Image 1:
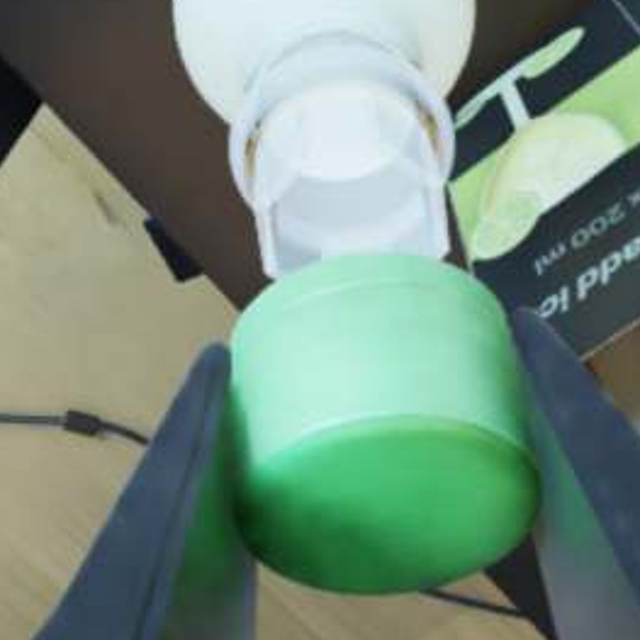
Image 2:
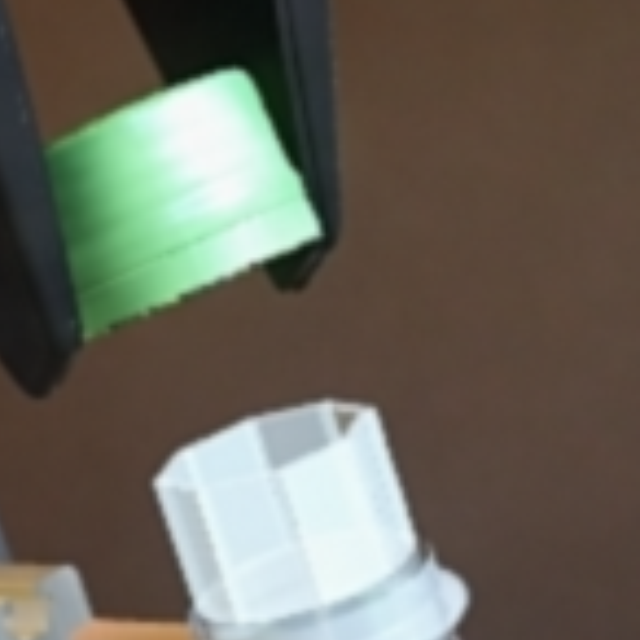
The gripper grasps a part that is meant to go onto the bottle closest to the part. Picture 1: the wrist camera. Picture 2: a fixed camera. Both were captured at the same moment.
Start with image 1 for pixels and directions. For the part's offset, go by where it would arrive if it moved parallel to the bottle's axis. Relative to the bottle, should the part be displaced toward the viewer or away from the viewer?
Toward the viewer
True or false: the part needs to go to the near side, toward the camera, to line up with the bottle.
True
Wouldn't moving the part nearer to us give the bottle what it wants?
Yes
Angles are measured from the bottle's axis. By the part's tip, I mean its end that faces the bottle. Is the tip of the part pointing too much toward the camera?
Yes
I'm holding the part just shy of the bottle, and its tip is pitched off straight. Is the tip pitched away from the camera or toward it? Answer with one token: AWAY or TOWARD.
TOWARD
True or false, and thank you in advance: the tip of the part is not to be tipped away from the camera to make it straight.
False
